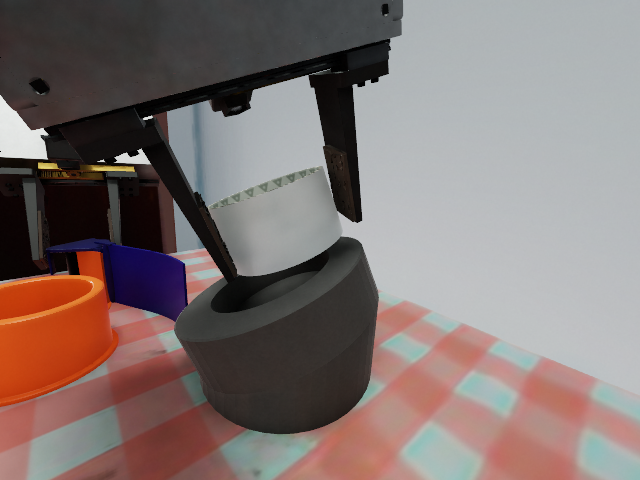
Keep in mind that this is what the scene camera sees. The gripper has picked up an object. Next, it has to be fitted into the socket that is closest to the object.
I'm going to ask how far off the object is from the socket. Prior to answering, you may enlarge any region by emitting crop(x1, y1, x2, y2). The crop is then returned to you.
crop(90, 100, 400, 410)
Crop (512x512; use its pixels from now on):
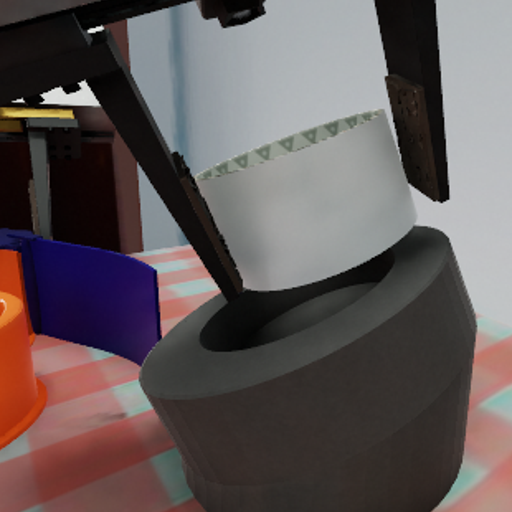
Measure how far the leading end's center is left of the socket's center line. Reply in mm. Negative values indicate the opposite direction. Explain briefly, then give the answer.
Leading end at (327, 240), socket at (299, 289)
Gap along the axis ≈ 12.0 mm
Pushed straight in, it lands at (338, 265)
Its miss has a component of 45.6 px right
Scale that way ≈ 2.39 px/mm
Offset = 45.6 / 2.39 = 19.1 mm
Answer: -19.1
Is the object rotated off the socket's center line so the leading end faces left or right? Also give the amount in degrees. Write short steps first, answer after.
Leading end at (327, 240)
30 mm back along its center line: (302, 175)
If it were straight, that would be at (300, 175)
The difference has a component of 1.1 px right
At about 2.44 px/mm, that's 1.1 / 2.44 = 0.5 mm
Its rear end leans asin(0.5 / 30) = 1° that way, so its leading end points left
Answer: Left, 1°
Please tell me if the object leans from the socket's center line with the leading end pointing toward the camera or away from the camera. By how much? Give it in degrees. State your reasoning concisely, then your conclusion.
If it were straight, the object would be seen about 77° from end-on
It's seen about 73° from end-on
Its rear end leans 77 - 73 = 4° toward the camera, so its leading end points away from the camera
Answer: Away, 4°
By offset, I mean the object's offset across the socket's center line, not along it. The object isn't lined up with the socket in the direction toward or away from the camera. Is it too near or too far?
Too far
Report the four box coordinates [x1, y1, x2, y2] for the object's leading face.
[238, 202, 417, 291]
